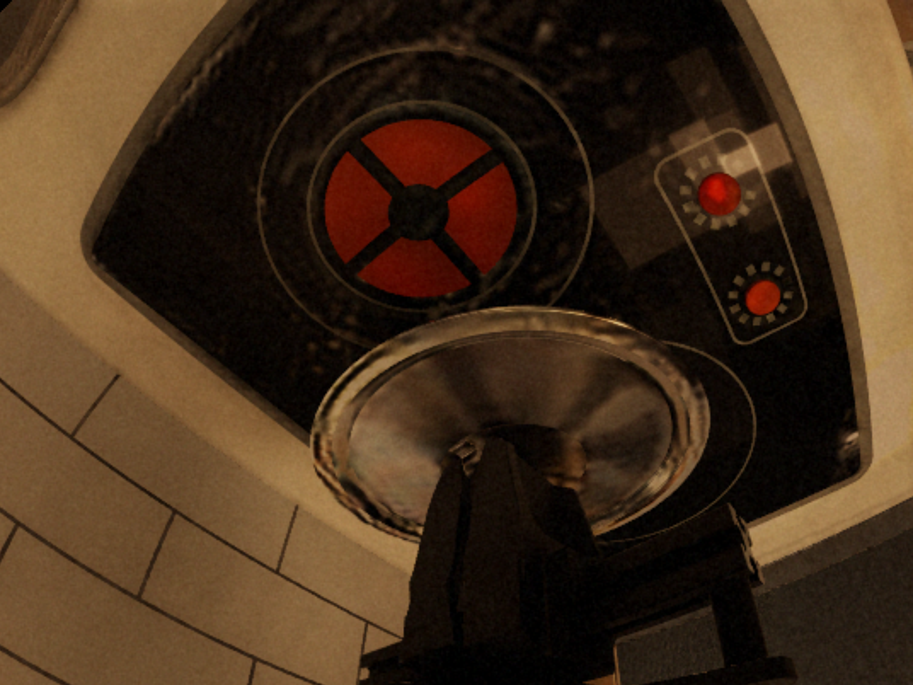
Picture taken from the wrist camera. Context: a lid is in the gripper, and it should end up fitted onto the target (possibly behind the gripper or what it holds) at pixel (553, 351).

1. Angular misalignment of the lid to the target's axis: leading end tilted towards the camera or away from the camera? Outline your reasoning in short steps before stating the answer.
If it were straight, the lid would be seen about 46° from end-on
It's seen about 55° from end-on
Its back end leans 55 - 46 = 9° away from the camera, so its leading end points towards the camera
So: towards
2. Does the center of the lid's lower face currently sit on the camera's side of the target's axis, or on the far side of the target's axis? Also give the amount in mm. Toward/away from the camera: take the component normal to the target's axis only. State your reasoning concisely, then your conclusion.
Leading end at [513, 460], target at [553, 351]
Gap along the axis ≈ 40.4 mm
Pushed straight on, it lands at [511, 368]
Its miss has a component of 13.3 px away from the camera
Scale that way ≈ 2.64 px/mm
Offset = 13.3 / 2.64 = 5.0 mm
So: 5.0 mm to the far side
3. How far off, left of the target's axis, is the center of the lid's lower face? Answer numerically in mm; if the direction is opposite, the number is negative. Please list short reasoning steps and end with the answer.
Leading end at [513, 460], target at [553, 351]
Gap along the axis ≈ 40.4 mm
Pushed straight on, it lands at [511, 368]
Its miss has a component of 43.1 px left
Scale that way ≈ 3.22 px/mm
Offset = 43.1 / 3.22 = 13.4 mm
So: 13.4
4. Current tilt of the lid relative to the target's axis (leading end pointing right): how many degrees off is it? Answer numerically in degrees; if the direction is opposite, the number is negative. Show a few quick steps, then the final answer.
Leading end at [513, 460]
10 mm back along its center line: [516, 493]
If it were straight, that would be at [514, 489]
The difference has a component of 1.9 px right
At about 4.14 px/mm, that's 1.9 / 4.14 = 0.5 mm
Its back end leans asin(0.5 / 10) = 3° that way, so its leading end points left
So: -3
